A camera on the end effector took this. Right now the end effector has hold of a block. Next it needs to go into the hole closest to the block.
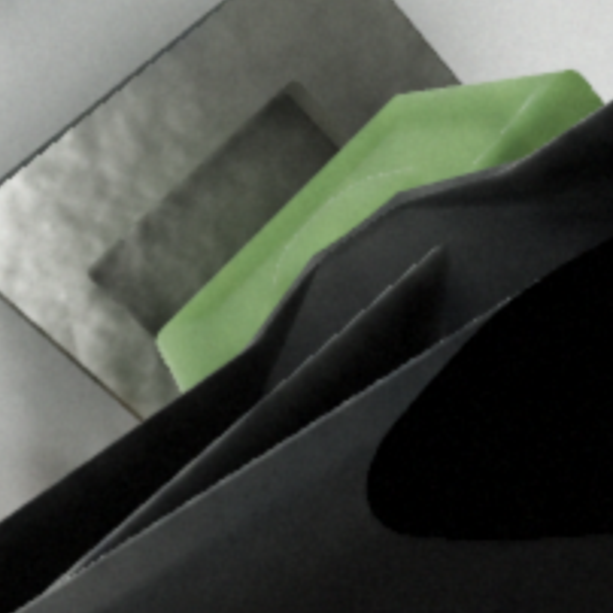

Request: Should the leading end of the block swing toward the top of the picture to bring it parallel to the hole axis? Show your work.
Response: Leading end at (393, 313)
10 mm back along its center line: (417, 326)
If it were straight, that would be at (421, 319)
The difference has a component of 7.1 px toward the bottom of the picture
At about 6.56 px/mm, that's 7.1 / 6.56 = 1.1 mm
Its back end leans asin(1.1 / 10) = 6° that way, so its leading end points toward the top of the picture
So: no

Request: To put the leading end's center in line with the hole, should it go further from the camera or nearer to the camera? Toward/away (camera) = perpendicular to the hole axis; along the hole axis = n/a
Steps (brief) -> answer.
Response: Leading end at (393, 313), hole at (292, 261)
Gap along the axis ≈ 37.4 mm
Pushed straight in, it lands at (313, 297)
Its miss has a component of 27.7 px further from the camera
Scale that way ≈ 4.54 px/mm
Offset = 27.7 / 4.54 = 6.1 mm
So: nearer
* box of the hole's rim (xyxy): [83, 75, 455, 462]
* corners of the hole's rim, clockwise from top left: (83, 272), (296, 75), (455, 252), (288, 462)
